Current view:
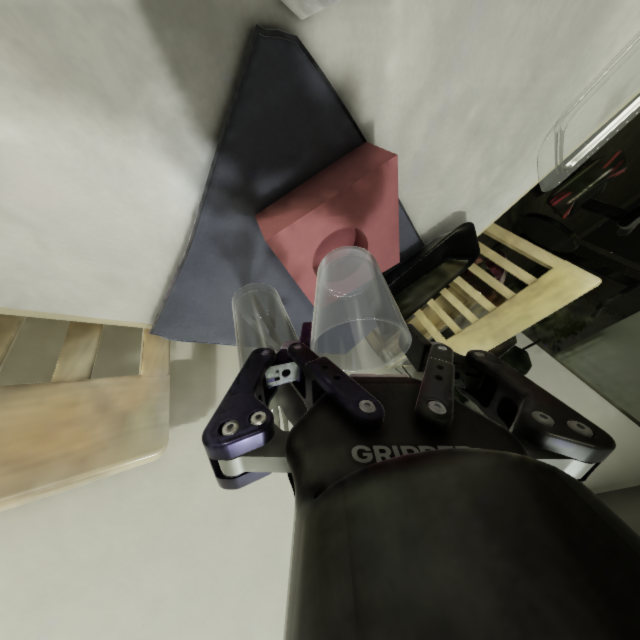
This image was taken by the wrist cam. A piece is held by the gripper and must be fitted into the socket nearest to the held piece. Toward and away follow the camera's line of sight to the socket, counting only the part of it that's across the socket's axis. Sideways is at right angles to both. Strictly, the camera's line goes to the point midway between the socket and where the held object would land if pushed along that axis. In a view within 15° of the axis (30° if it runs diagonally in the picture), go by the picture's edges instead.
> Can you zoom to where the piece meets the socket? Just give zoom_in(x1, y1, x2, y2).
zoom_in(270, 160, 490, 380)
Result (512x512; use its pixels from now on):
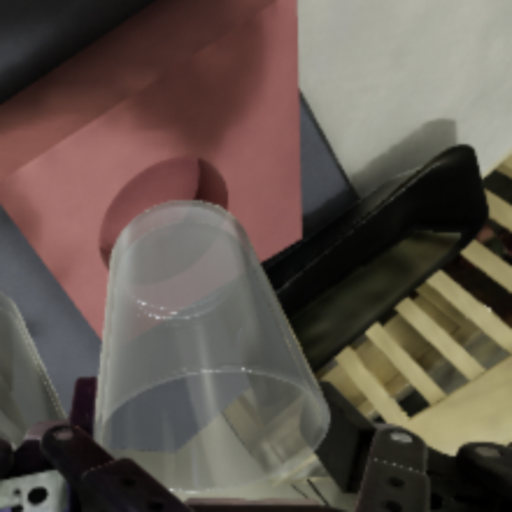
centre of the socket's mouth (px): (165, 227)
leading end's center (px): (178, 261)
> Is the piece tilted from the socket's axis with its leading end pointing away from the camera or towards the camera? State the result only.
away
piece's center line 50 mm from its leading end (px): (191, 338)
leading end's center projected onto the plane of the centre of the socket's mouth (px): (161, 238)
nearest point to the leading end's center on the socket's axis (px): (183, 251)
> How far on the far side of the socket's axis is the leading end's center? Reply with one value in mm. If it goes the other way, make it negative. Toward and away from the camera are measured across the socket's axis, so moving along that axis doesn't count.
3.7
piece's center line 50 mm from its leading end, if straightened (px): (234, 335)
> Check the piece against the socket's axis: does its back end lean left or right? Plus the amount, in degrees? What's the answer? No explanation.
left, 16°
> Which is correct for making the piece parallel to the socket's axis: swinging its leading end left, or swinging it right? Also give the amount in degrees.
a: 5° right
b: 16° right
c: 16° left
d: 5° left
c
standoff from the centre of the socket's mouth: 19.2 mm
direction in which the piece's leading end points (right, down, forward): [-0.01, -0.76, 0.64]
